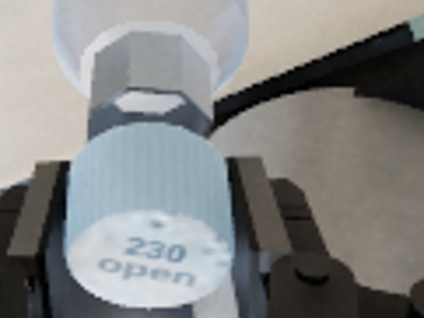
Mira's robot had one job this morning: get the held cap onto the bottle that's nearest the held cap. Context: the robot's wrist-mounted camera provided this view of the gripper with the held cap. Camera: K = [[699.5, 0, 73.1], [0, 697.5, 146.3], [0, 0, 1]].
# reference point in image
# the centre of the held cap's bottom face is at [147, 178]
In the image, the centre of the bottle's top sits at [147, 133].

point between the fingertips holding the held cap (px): [148, 211]
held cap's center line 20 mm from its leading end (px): [148, 253]
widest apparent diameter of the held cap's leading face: 159 px
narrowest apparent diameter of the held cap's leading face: 108 px
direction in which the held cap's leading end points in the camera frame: [0.07, -0.70, 0.71]
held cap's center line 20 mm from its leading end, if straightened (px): [146, 257]
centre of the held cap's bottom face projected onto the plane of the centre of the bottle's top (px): [148, 148]
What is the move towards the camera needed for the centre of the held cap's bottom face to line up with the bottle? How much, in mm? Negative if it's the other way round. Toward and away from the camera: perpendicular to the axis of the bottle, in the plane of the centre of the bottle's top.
4.9
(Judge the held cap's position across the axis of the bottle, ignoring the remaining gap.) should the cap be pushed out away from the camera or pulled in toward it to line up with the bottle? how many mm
pulled in toward the camera, 4.9 mm
